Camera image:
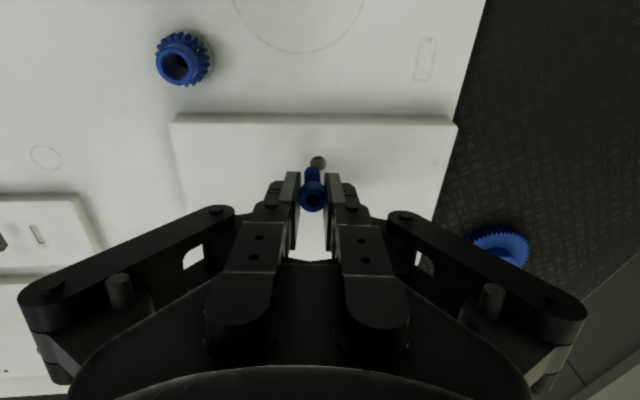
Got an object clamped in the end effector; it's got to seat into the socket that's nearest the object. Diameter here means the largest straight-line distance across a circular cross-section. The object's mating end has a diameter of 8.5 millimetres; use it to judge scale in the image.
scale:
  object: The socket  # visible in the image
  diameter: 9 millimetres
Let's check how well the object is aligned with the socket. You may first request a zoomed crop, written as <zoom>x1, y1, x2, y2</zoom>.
<zoom>250, 130, 350, 230</zoom>
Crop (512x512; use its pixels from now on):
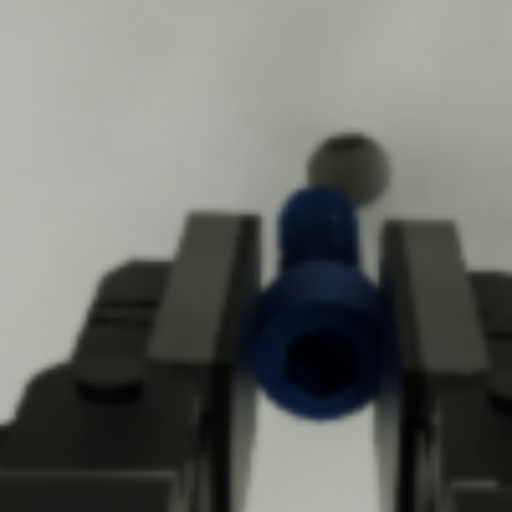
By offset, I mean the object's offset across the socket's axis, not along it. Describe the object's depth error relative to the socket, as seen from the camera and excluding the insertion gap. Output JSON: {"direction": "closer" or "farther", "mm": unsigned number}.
{"direction": "farther", "mm": 1.0}
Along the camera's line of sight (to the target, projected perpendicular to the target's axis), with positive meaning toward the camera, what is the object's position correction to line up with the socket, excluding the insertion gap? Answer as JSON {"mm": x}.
{"mm": 1.0}
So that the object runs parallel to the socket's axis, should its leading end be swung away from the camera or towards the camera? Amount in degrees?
2.9° towards
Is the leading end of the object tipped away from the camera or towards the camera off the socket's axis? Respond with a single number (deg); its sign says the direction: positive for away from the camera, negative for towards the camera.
2.9
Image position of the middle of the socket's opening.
[349, 173]
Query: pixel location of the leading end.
[317, 218]
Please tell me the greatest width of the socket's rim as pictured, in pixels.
84
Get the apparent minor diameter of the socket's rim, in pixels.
74
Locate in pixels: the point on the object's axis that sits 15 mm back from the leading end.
[319, 288]
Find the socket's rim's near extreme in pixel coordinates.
[343, 135]
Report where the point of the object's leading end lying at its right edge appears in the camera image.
[357, 213]
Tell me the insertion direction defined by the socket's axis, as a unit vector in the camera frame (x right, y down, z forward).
[-0.09, -0.56, 0.83]
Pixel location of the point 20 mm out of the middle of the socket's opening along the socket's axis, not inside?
[366, 268]
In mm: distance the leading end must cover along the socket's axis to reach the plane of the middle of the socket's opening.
6.9 mm
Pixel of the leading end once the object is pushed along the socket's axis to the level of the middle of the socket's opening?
[313, 187]
